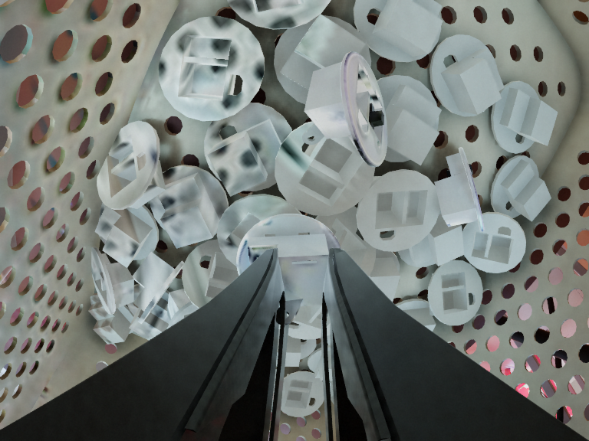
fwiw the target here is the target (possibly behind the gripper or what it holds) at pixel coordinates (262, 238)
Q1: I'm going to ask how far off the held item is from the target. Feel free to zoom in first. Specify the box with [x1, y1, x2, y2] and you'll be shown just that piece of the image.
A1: [180, 130, 420, 370]
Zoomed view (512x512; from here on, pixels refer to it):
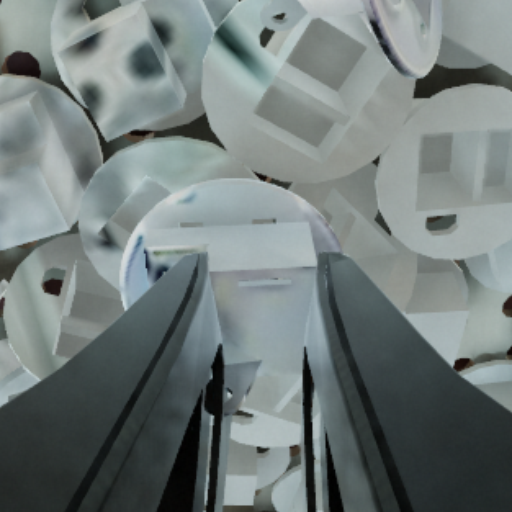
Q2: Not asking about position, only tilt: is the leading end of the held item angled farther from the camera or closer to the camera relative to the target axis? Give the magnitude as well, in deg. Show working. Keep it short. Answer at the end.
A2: Leading end at (233, 280)
20 mm back along its center line: (235, 358)
If it were straight, that would be at (237, 374)
The difference has a component of 15.2 px closer to the camera
At about 5.81 px/mm, that's 15.2 / 5.81 = 2.6 mm
Its tail end leans asin(2.6 / 20) = 7° that way, so its leading end points farther from the camera
So: farther, 7 deg
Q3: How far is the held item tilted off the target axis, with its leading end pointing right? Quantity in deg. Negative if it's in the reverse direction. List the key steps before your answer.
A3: Leading end at (233, 280)
20 mm back along its center line: (235, 358)
If it were straight, that would be at (237, 374)
The difference has a component of 3.1 px left
At about 8.15 px/mm, that's 3.1 / 8.15 = 0.4 mm
Its tail end leans asin(0.4 / 20) = 1° that way, so its leading end points right
So: +1
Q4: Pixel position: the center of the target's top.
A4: (175, 231)
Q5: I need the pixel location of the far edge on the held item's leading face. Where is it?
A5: (228, 369)
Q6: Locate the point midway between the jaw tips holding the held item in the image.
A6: (260, 296)
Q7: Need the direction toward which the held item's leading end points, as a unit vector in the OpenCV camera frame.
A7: [-0.03, -0.35, 0.94]
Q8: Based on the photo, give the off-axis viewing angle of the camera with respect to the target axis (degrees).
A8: 32 deg
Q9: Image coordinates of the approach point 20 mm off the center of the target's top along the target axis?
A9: (167, 304)
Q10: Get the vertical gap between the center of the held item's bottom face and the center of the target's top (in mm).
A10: 14.2 mm
